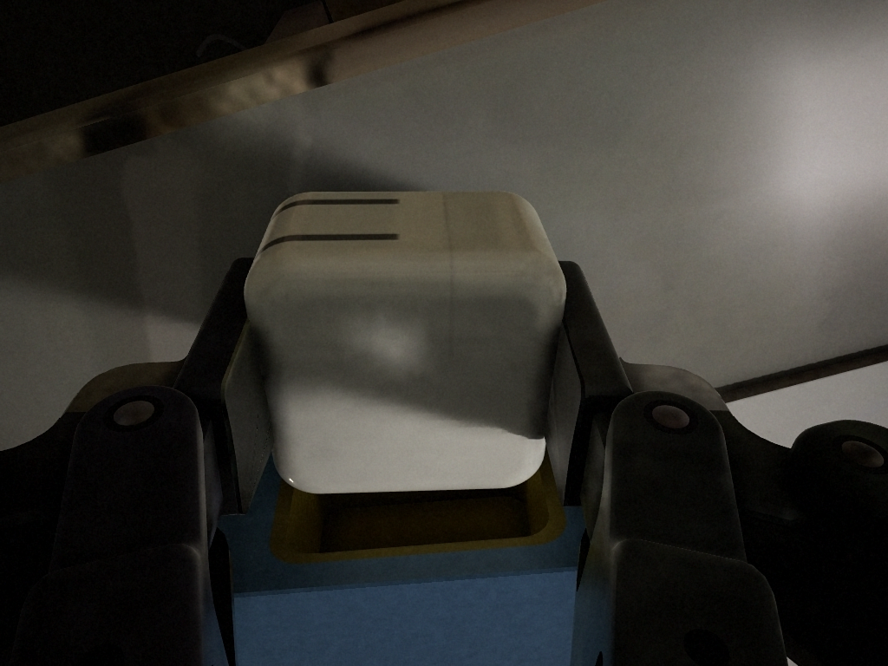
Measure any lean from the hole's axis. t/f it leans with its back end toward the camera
false

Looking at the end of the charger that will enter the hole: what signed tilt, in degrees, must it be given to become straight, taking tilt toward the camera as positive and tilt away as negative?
-3°

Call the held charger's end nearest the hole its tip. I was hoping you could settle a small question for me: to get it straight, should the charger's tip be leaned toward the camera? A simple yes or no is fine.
No

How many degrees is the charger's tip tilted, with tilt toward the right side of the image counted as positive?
-4°
